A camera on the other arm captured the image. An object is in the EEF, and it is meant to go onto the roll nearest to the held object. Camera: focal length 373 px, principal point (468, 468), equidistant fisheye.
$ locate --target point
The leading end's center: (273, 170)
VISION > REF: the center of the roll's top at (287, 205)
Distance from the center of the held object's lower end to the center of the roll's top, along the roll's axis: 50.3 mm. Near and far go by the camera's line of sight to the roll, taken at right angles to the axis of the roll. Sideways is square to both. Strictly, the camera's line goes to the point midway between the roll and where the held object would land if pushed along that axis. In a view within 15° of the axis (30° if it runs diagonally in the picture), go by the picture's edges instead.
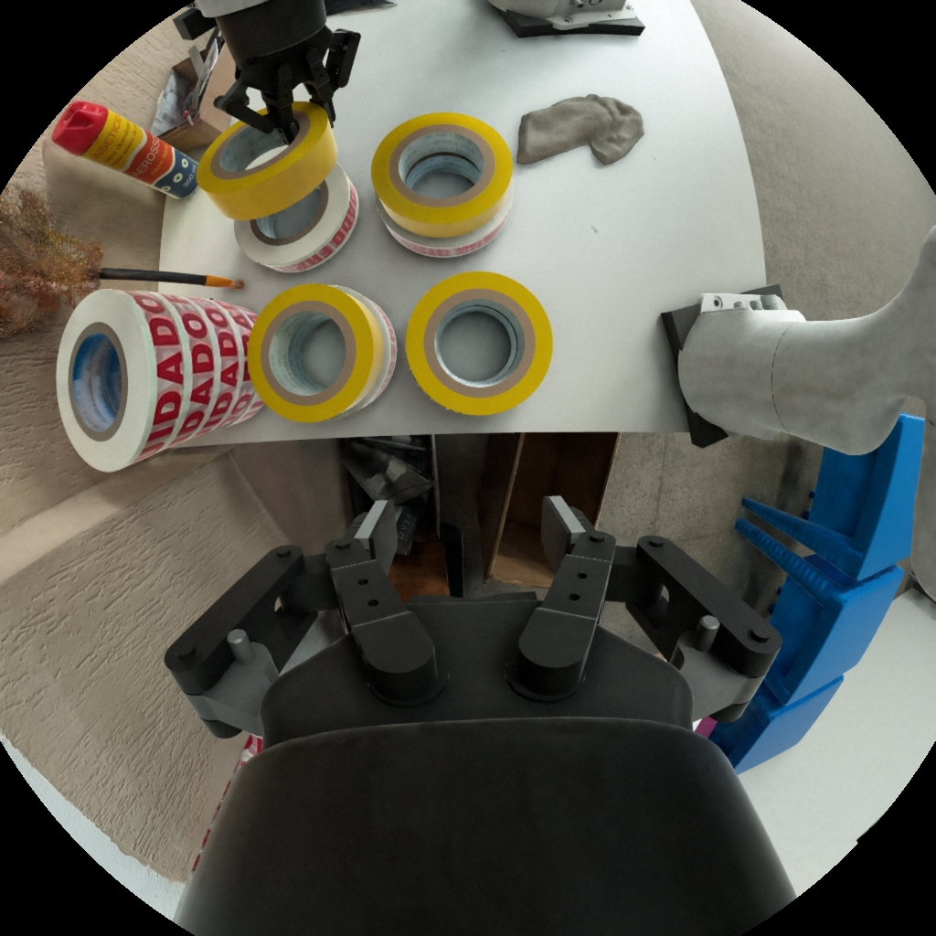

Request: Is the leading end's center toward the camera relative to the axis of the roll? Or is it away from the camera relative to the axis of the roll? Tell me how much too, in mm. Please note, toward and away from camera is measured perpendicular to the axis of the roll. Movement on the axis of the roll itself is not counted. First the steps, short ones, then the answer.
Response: Leading end at (273, 170), roll at (287, 205)
Gap along the axis ≈ 50.3 mm
Pushed straight on, it lands at (293, 188)
Its miss has a component of 7.0 px away from the camera
Scale that way ≈ 0.68 px/mm
Offset = 7.0 / 0.68 = 10.3 mm
Answer: 10.3 mm away
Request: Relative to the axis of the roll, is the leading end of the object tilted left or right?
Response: left
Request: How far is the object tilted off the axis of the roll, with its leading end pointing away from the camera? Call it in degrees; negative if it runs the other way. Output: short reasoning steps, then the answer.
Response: Leading end at (273, 170)
30 mm back along its center line: (263, 150)
If it were straight, that would be at (259, 157)
The difference has a component of 4.0 px away from the camera
At about 0.7 px/mm, that's 4.0 / 0.7 = 5.7 mm
Its tail end leans asin(5.7 / 30) = 11° that way, so its leading end points toward the camera
Answer: -11
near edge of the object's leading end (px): (308, 194)
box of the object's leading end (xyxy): [216, 130, 337, 220]
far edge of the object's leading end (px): (246, 152)
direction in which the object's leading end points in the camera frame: [-0.06, 0.02, 1.00]
